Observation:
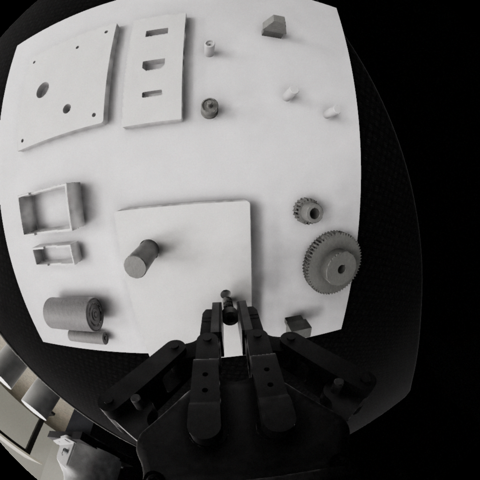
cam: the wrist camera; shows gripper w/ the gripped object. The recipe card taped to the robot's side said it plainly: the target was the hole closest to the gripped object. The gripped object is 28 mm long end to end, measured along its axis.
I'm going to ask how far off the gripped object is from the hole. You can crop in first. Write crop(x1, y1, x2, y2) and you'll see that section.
crop(160, 260, 260, 360)
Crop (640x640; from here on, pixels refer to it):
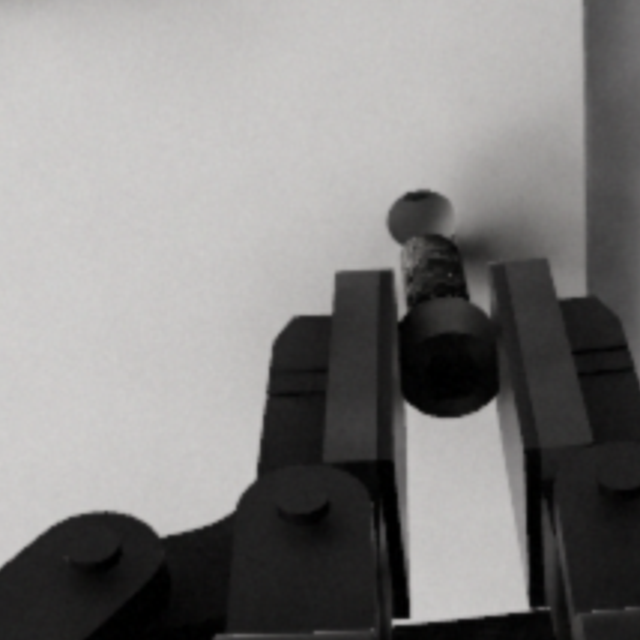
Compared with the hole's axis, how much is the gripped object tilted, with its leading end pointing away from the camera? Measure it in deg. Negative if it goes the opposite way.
1.3
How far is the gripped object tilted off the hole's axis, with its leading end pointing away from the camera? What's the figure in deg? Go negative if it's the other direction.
1.3
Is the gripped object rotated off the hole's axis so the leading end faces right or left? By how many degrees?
0.0°
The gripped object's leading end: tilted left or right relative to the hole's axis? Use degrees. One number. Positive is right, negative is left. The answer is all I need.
0.0
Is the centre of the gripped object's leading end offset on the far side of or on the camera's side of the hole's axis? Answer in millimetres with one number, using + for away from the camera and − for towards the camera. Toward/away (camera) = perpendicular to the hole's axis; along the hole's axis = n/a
5.5
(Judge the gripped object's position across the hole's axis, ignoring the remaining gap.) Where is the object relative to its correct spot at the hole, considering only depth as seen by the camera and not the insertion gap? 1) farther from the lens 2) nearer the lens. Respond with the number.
1
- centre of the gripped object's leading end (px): (430, 257)
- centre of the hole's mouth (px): (422, 221)
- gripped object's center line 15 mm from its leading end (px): (440, 318)
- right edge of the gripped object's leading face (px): (459, 252)
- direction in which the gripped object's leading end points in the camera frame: [-0.14, -0.24, 0.96]
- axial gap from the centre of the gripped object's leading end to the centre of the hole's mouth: 0.4 mm
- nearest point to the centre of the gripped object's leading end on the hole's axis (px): (422, 222)
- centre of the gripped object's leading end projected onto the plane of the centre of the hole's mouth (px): (429, 256)
